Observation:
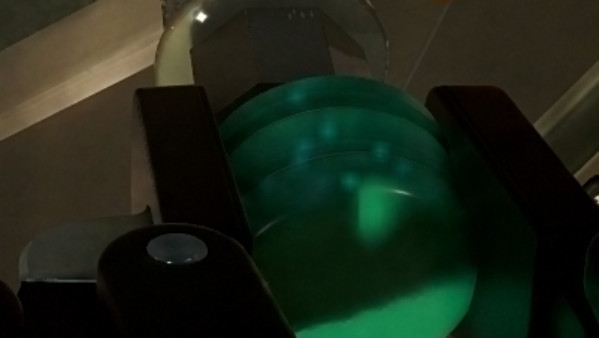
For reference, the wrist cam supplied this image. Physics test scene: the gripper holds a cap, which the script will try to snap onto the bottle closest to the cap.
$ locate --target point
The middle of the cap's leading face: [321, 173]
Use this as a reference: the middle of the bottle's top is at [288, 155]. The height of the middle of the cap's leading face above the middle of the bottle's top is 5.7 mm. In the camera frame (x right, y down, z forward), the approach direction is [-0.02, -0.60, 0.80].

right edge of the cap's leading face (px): [448, 148]
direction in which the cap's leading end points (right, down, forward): [-0.02, -0.58, 0.81]
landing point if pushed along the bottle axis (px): [312, 137]
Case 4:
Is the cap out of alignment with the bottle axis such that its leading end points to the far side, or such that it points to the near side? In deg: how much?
1° to the far side
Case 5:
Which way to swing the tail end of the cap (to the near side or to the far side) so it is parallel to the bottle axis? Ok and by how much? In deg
1° to the far side
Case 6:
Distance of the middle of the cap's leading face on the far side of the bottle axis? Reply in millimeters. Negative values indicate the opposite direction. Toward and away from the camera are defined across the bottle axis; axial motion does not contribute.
-1.8
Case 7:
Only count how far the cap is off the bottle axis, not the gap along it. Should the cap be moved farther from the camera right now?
Yes
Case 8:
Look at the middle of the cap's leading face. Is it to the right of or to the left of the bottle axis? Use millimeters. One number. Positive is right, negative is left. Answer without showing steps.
2.8
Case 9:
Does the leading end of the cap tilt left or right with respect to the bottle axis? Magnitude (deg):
0°
